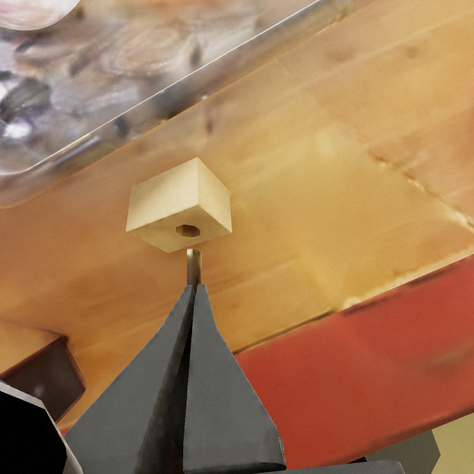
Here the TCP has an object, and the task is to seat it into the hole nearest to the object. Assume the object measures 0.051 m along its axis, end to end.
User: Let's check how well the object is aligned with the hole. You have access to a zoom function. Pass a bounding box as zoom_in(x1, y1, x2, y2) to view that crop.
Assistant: zoom_in(130, 190, 250, 310)
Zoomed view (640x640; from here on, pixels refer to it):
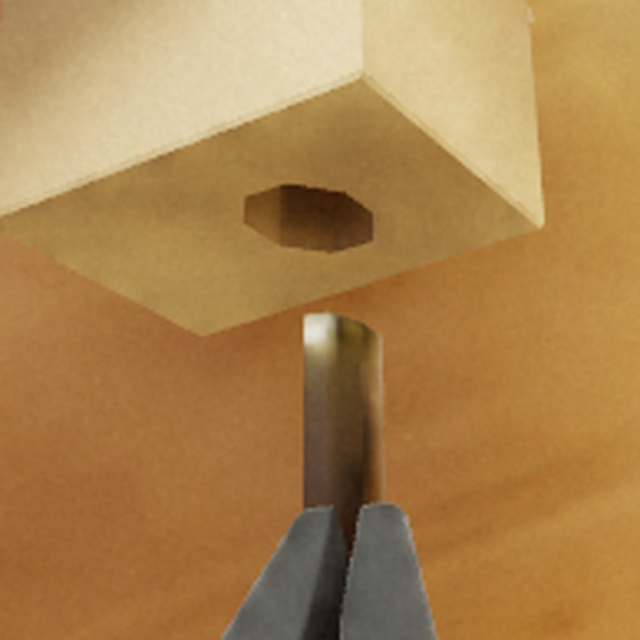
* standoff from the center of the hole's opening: 12 mm
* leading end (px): (343, 327)
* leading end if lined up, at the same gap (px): (310, 328)
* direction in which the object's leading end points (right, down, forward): [-0.08, -0.87, 0.49]
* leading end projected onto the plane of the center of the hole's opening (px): (343, 218)
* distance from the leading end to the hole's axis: 3 mm
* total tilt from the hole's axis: 1°
